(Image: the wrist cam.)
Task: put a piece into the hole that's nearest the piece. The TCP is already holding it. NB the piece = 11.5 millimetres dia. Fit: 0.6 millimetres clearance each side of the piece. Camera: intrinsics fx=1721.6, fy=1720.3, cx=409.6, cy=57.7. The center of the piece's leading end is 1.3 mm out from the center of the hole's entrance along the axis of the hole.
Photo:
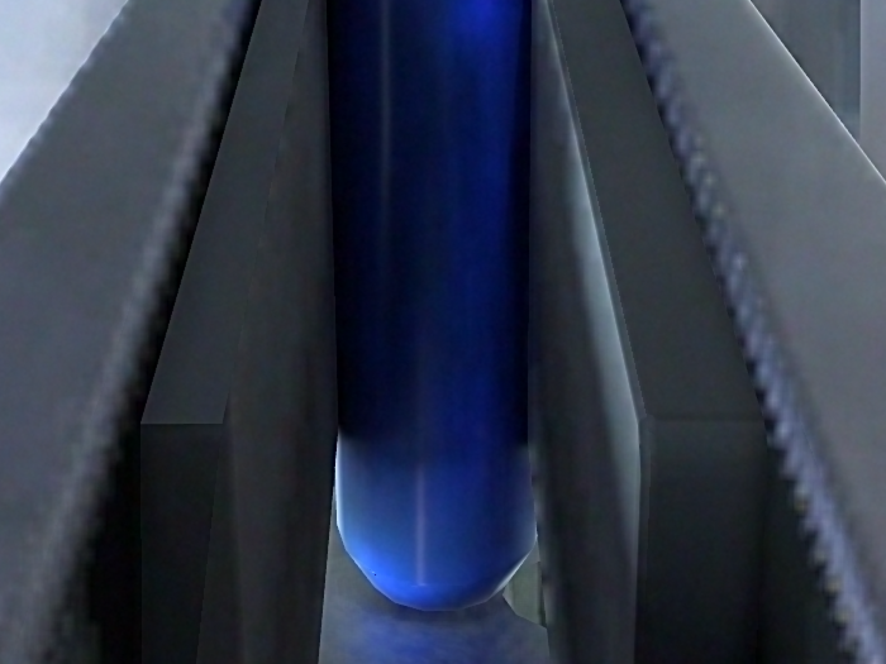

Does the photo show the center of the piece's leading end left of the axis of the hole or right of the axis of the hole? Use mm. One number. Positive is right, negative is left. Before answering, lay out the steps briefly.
Leading end at (439, 568), hole at (614, 593)
Gap along the axis ≈ 1.3 mm
Pushed straight in, it lands at (439, 591)
Its miss has a component of 174.7 px left
Scale that way ≈ 17.7 px/mm
Offset = 174.7 / 17.7 = 9.9 mm
Answer: -9.9
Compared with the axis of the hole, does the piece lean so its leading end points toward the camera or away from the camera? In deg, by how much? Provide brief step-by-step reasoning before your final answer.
If it were straight, the piece would be seen about 69° from end-on
It's seen about 56° from end-on
Its back end leans 69 - 56 = 13° toward the camera, so its leading end points away from the camera
Answer: 13 degrees away
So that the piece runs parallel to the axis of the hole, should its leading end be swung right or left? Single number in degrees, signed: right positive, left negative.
1
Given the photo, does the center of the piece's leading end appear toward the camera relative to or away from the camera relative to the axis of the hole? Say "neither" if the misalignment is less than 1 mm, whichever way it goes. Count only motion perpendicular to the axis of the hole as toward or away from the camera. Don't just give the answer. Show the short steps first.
Leading end at (439, 568), hole at (614, 593)
Gap along the axis ≈ 1.3 mm
Pushed straight in, it lands at (439, 591)
Its miss has a component of 0.1 px away from the camera
Scale that way ≈ 6.9 px/mm
Offset = 0.1 / 6.9 = 0.0 mm
Answer: neither
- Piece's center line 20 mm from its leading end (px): (437, 245)
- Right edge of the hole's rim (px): (727, 594)
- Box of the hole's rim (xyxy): [502, 553, 726, 638]
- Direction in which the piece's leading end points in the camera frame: [0.01, 0.95, 0.31]
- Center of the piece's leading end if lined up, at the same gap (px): (614, 570)
